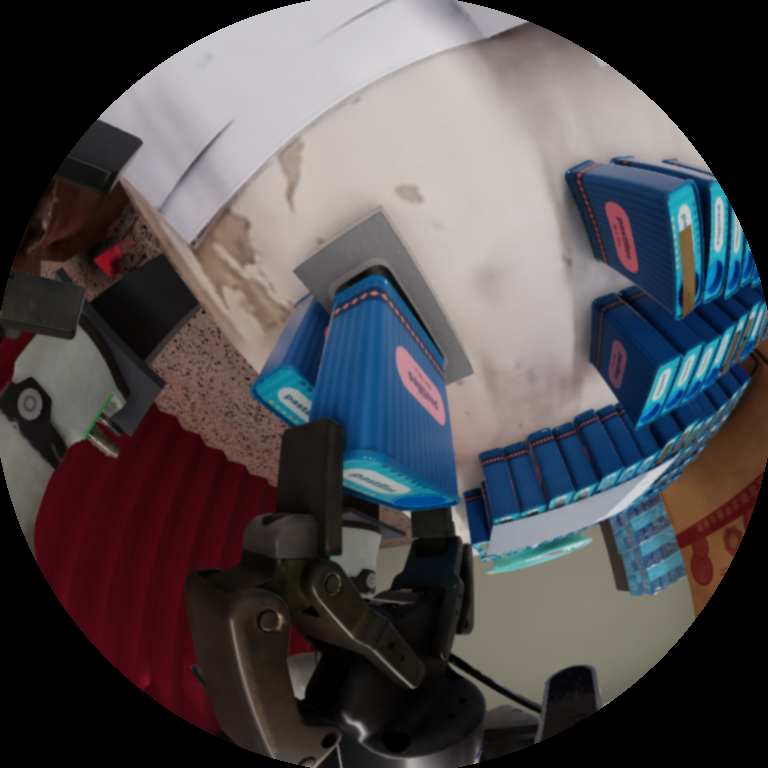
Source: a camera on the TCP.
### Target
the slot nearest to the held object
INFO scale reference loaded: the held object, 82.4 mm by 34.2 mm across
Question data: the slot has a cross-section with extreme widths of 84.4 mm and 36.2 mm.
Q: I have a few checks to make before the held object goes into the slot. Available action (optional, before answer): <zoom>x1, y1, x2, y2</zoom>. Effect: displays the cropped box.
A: <zoom>240, 200, 580, 540</zoom>
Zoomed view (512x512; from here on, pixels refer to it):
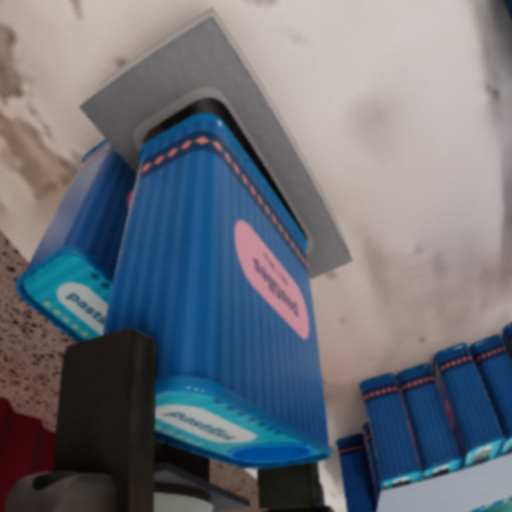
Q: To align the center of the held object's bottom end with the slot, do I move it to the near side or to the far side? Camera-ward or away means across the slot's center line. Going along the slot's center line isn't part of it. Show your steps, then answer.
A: Leading end at (232, 202), slot at (232, 196)
Gap along the axis ≈ 7.2 mm
Pushed straight in, it lands at (231, 192)
Its miss has a component of 3.2 px to the near side
Scale that way ≈ 2.06 px/mm
Offset = 3.2 / 2.06 = 1.6 mm
Answer: far side
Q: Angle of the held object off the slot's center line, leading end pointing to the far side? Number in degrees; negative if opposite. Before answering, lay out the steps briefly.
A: If it were straight, the held object would be seen about 33° from end-on
It's seen about 42° from end-on
Its tail end leans 42 - 33 = 9° to the far side, so its leading end points to the near side
Answer: -9
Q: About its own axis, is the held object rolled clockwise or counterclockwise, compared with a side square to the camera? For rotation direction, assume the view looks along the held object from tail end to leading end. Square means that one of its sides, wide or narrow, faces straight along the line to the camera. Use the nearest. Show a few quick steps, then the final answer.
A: Across its leading end, its midline runs from (196, 218) to (270, 185)
Square to the camera, that would run from (188, 203) to (275, 202)
So it's rolled about 31° counterclockwise
Answer: counterclockwise
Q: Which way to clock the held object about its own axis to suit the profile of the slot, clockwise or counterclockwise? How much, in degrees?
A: clockwise, 1°
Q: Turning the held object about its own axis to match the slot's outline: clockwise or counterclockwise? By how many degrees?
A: clockwise, 1°
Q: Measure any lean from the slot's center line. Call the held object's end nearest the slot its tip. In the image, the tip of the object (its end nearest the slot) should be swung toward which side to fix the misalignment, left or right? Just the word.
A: left
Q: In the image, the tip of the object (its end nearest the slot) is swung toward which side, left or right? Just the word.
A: right
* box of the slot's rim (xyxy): [142, 98, 306, 271]
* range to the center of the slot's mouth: 16.8 cm
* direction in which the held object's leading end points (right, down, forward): [0.02, -0.80, 0.60]
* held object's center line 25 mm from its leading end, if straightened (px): (234, 241)
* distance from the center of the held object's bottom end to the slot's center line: 1.5 mm
